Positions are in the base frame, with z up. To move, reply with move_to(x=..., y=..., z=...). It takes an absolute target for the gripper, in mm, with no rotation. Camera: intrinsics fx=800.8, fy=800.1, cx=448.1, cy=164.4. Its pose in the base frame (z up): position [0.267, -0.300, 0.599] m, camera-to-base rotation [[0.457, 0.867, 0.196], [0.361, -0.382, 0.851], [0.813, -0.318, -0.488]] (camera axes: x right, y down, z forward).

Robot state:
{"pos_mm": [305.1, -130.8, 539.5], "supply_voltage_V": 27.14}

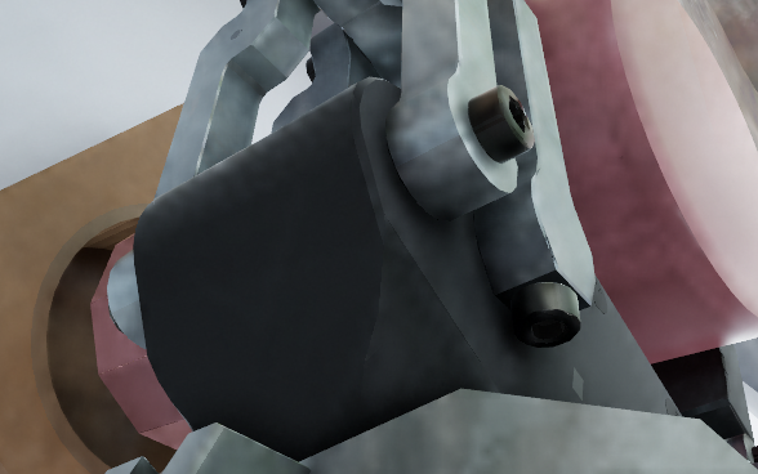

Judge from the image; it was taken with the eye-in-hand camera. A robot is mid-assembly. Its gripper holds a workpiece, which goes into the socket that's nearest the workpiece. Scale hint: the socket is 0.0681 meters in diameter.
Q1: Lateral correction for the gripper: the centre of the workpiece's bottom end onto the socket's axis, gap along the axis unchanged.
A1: move_to(x=305.9, y=-131.5, z=539.5)

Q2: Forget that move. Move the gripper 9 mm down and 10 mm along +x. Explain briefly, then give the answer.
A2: Now at [305.1, -130.8, 539.5]
Move by [10.0, 0.0, -9.0]
x: 305.1 + 10.0 = 315.1
y: -130.8 + 0.0 = -130.8
z: 539.5 - 9.0 = 530.5
Final answer: move_to(x=315.1, y=-130.8, z=530.5)

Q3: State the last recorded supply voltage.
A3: 27.14 V
